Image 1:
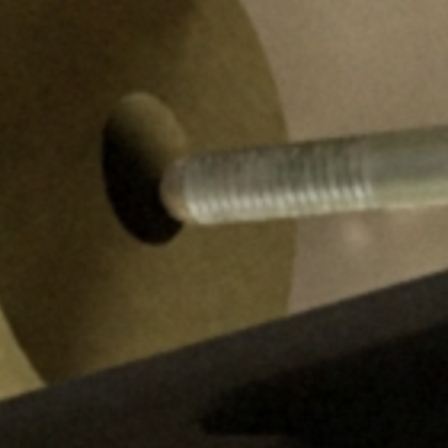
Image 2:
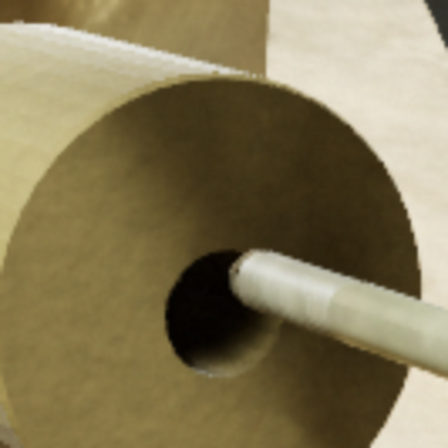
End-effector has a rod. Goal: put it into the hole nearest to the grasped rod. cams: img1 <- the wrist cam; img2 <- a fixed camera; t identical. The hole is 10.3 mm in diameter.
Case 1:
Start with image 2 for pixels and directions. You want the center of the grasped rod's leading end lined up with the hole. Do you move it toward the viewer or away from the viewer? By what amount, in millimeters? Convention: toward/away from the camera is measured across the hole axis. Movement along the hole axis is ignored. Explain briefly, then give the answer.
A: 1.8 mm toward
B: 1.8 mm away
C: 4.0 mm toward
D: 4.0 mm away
Image 2: leading end at (246, 275), hole at (225, 314)
Image 1: leading end at (169, 191), hole at (148, 168)
Let g be the gap along the axis, d the offset away from image 2's camera, and s the offset downward in image 2
s ≈ -3.5 mm
In image 2 it looks 0.5 mm out along the axis: 0.53 g + 0.85 d + 0.01 s = 0.5
In image 1 it looks 1.1 mm out along the axis: 0.82 g + 0.03 d + 0.58 s = 1.1
Solving: g = 3.9 mm, d = -1.8 mm
Answer: B
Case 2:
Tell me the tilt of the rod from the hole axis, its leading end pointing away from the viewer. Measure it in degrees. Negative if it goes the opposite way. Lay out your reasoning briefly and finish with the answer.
Leading end at (246, 275)
20 mm back along its center line: (385, 322)
If it were straight, that would be at (395, 327)
The difference has a component of 11.5 px toward the viewer
At about 11.7 px/mm, that's 11.5 / 11.7 = 1.0 mm
Its tail end leans asin(1.0 / 20) = 3° that way, so its leading end points away from the viewer
Answer: +3
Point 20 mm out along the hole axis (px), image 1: (408, 124)
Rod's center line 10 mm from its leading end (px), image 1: (301, 178)
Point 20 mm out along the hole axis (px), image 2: (369, 368)
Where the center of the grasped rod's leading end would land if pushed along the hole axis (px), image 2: (220, 265)
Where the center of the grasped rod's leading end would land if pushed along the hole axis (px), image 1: (121, 199)
